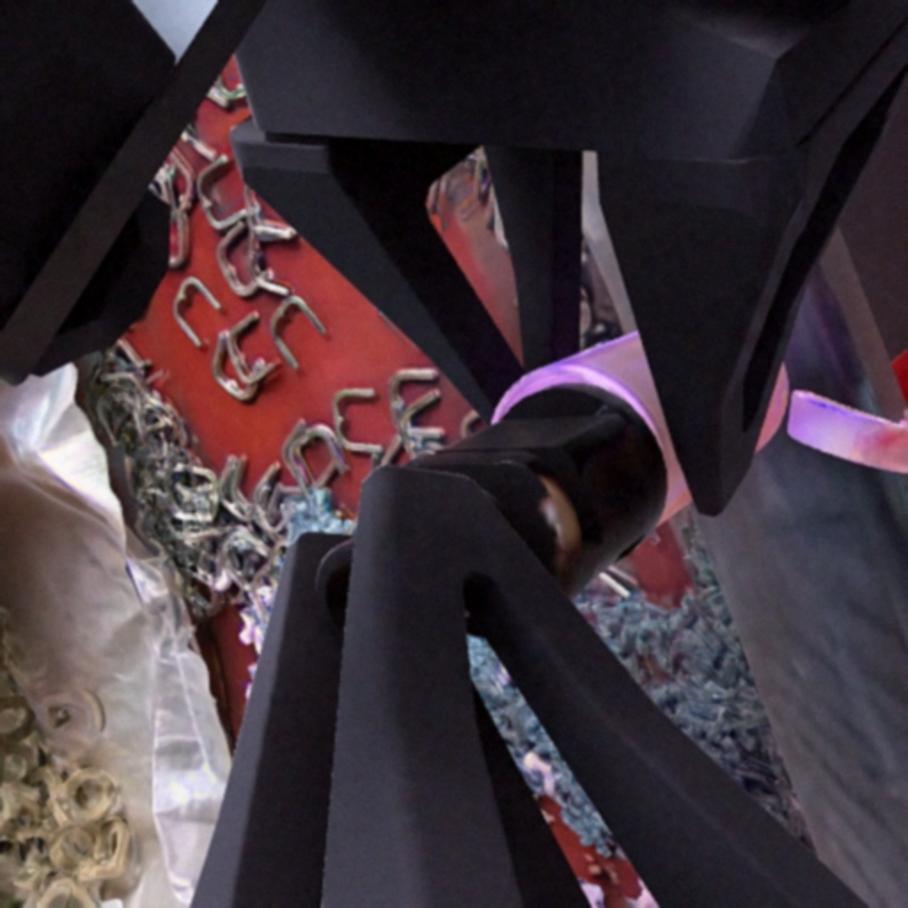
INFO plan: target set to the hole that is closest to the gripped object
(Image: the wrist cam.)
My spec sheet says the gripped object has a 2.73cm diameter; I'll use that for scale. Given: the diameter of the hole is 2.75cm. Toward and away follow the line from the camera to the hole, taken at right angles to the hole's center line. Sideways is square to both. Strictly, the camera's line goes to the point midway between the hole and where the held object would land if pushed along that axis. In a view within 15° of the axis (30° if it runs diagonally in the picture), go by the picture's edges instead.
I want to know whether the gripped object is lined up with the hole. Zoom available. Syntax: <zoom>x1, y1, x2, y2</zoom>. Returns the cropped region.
<zoom>390, 350, 810, 770</zoom>
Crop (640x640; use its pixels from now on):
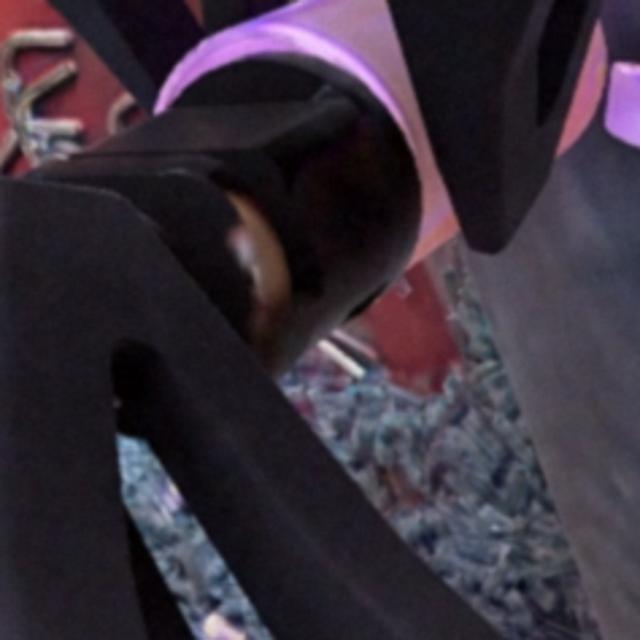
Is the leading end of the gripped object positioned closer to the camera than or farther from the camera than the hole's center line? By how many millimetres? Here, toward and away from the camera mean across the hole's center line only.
closer, 4 mm
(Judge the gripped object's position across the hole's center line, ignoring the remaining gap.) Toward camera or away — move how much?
4 mm away from the camera.
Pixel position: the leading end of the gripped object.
(294, 184)
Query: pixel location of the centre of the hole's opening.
(273, 176)
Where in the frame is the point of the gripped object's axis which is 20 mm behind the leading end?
(191, 249)
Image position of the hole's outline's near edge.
(379, 116)
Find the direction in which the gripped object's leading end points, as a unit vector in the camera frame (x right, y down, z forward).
[0.56, -0.27, 0.79]
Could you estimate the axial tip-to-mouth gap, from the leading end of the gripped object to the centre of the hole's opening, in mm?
4 mm
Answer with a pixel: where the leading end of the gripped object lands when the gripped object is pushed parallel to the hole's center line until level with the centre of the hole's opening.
(312, 174)
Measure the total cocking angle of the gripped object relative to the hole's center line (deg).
1°
